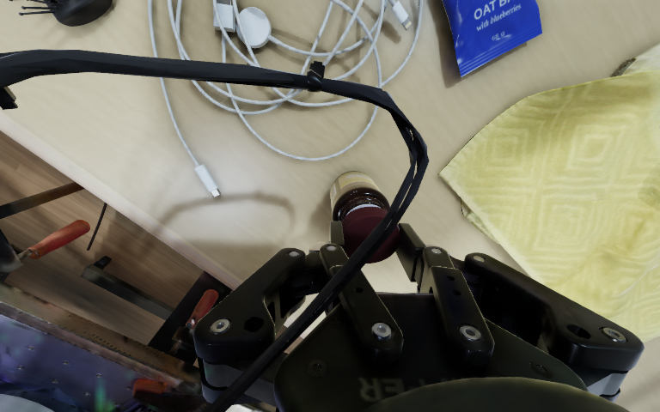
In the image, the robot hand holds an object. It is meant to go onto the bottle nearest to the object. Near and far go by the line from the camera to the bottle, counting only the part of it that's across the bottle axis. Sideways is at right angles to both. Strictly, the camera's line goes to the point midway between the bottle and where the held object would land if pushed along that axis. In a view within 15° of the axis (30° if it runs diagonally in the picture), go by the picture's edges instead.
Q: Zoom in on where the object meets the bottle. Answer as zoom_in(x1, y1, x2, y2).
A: zoom_in(320, 180, 420, 280)
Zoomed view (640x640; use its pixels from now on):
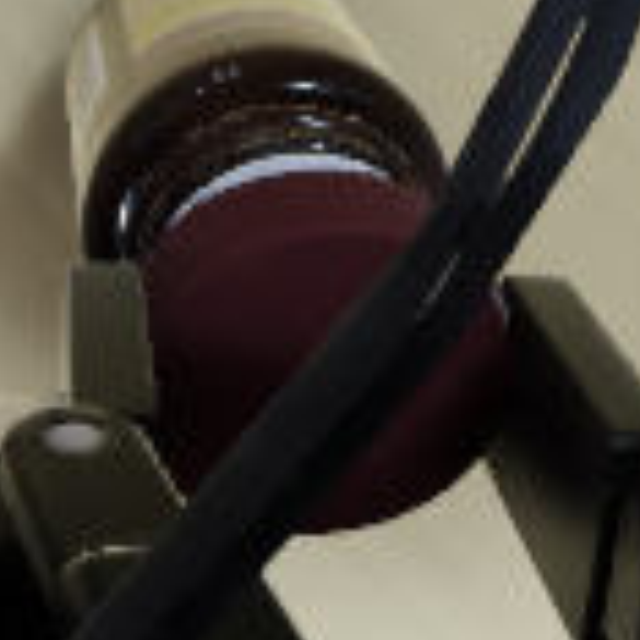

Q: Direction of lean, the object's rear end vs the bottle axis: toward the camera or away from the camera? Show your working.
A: If it were straight, the object would be seen about 28° from end-on
It's seen about 38° from end-on
Its rear end leans 38 - 28 = 10° away from the camera, so its leading end points toward the camera
=> Away

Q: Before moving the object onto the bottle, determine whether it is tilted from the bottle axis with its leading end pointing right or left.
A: Right

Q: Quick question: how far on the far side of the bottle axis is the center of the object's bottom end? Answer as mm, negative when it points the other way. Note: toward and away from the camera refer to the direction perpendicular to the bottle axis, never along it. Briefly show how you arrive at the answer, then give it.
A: Leading end at (306, 329), bottle at (298, 305)
Gap along the axis ≈ 5.5 mm
Pushed straight on, it lands at (298, 308)
Its miss has a component of 1.9 px away from the camera
Scale that way ≈ 8.12 px/mm
Offset = 1.9 / 8.12 = 0.2 mm
=> 0.2
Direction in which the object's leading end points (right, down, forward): [0.00, -0.53, 0.85]
